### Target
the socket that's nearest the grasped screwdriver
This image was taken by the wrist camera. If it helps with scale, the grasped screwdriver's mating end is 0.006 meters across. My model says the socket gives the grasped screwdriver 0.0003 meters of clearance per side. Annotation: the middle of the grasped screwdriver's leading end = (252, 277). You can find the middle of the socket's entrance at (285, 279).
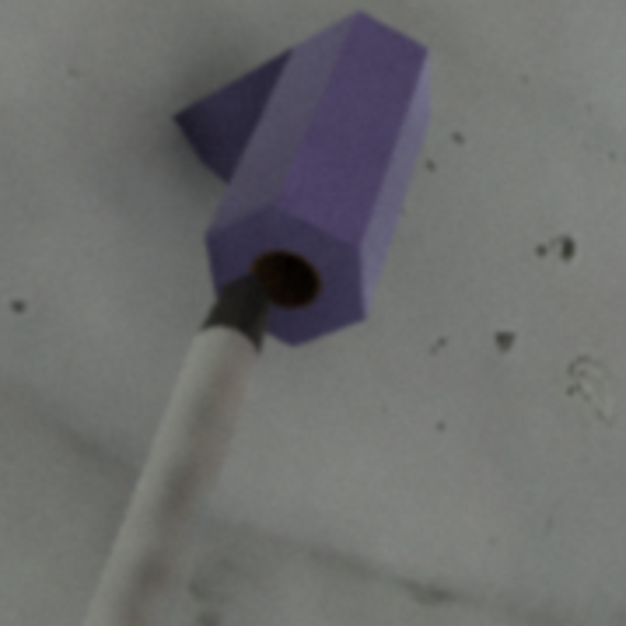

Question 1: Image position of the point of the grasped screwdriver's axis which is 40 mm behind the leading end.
(141, 590)
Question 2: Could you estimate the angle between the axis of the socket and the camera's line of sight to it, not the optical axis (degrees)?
42°
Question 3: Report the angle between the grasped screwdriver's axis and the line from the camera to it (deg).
36°
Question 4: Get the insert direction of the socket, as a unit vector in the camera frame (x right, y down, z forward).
[0.28, -0.73, 0.62]
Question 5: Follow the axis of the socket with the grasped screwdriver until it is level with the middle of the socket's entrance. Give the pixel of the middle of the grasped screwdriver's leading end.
(264, 247)
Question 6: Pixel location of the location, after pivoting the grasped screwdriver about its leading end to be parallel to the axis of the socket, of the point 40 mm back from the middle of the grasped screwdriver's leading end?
(109, 614)
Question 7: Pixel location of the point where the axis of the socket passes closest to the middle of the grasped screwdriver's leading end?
(273, 309)
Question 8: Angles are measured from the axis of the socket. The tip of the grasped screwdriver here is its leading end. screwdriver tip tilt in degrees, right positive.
-2
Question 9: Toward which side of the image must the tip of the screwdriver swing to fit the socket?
Right
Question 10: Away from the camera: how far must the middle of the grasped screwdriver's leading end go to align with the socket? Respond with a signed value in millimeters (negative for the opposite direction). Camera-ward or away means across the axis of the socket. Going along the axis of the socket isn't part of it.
3
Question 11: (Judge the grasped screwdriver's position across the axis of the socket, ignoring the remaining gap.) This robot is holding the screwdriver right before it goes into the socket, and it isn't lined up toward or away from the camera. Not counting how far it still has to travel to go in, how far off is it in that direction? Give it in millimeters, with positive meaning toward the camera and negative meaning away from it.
+3 mm
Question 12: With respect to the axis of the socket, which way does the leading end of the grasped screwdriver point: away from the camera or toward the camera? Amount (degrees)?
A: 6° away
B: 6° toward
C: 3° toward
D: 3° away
A
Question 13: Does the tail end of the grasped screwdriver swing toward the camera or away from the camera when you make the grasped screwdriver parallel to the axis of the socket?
Away
